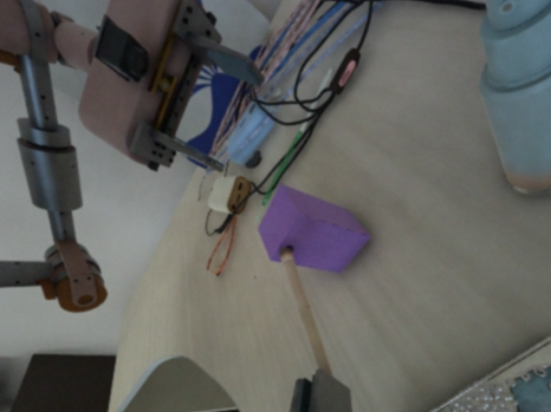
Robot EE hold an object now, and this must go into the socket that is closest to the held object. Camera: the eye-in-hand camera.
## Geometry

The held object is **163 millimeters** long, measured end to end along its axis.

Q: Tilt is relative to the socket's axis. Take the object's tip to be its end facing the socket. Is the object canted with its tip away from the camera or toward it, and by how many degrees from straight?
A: Tip toward the camera, 7.9°
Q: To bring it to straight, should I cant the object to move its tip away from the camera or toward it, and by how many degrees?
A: Tip away from the camera, 7.9°
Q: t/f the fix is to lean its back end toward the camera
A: true
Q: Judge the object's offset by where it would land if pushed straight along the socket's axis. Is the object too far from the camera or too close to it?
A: Too close to the camera, by 4 mm.
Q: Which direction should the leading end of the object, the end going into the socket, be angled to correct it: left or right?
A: left
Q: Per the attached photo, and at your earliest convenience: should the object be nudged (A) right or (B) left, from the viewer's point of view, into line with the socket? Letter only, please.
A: A
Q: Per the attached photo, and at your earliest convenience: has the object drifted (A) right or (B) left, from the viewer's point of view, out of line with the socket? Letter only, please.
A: B
